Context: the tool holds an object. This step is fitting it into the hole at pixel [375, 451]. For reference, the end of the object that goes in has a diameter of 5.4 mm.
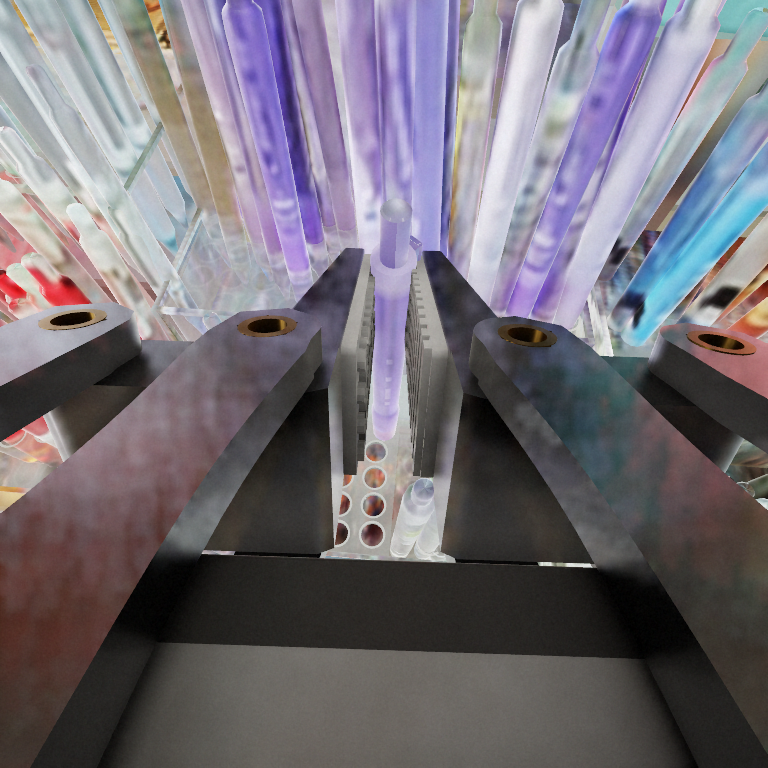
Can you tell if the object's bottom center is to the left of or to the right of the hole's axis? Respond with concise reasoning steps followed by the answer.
Bottom at (383, 439), hole at (375, 451)
Gap along the axis ≈ 30.9 mm
Pushed straight in, it lands at (383, 459)
Its miss has a component of 7.3 px right
Scale that way ≈ 1.77 px/mm
Offset = 7.3 / 1.77 = 4.1 mm
=> Right
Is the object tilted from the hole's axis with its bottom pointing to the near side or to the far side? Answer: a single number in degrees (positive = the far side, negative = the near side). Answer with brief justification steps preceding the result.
Bottom at (383, 439)
50 mm back along its center line: (385, 402)
If it were straight, that would be at (385, 394)
The difference has a component of 8.6 px to the near side
At about 2.28 px/mm, that's 8.6 / 2.28 = 3.8 mm
Its tail end leans asin(3.8 / 50) = 4° that way, so its bottom points to the far side
=> 4
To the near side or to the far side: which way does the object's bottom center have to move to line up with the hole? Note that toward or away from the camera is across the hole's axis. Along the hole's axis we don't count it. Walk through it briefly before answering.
Bottom at (383, 439), hole at (375, 451)
Gap along the axis ≈ 30.9 mm
Pushed straight in, it lands at (383, 459)
Its miss has a component of 8.2 px to the near side
Scale that way ≈ 1.7 px/mm
Offset = 8.2 / 1.7 = 4.8 mm
=> Far side
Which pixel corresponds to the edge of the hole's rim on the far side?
(376, 441)
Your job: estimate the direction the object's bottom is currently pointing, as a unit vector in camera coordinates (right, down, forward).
[-0.02, 0.41, 0.91]
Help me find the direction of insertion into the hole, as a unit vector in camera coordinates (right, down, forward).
[-0.01, 0.48, 0.88]
